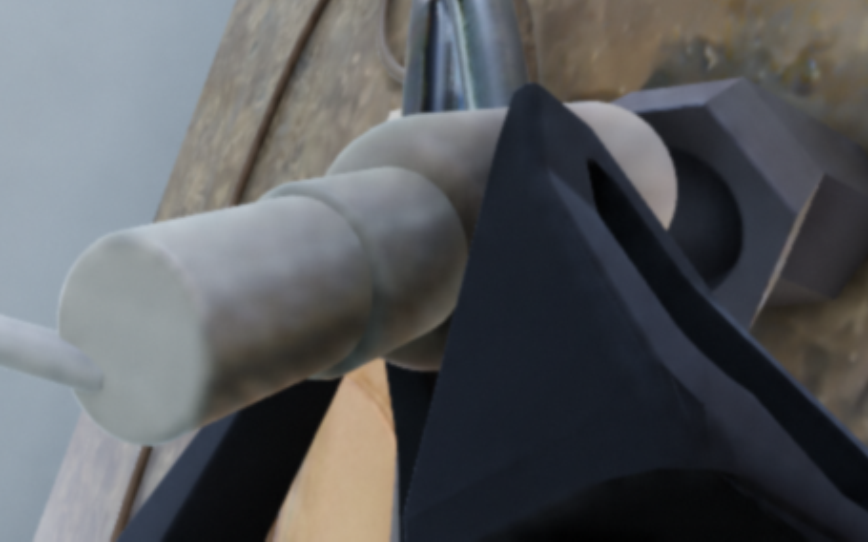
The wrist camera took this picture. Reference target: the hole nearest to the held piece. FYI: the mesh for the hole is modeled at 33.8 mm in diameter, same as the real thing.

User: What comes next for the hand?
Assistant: Tilt the held piece's rear end 2° left and 9° down in the image, pivoting on its leading end. Shift the held piece 9.5 mm right and 10.0 mm down in the image. Then guide it straight in.
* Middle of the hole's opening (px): [659, 223]
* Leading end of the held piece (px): [596, 184]
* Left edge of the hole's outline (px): [582, 210]
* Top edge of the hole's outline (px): [662, 143]
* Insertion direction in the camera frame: [0.49, -0.15, 0.86]
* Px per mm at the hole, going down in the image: 4.6
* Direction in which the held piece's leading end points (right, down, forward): [0.45, 0.00, 0.89]
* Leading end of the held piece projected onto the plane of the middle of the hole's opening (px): [616, 170]
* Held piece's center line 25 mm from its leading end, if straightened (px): [543, 220]
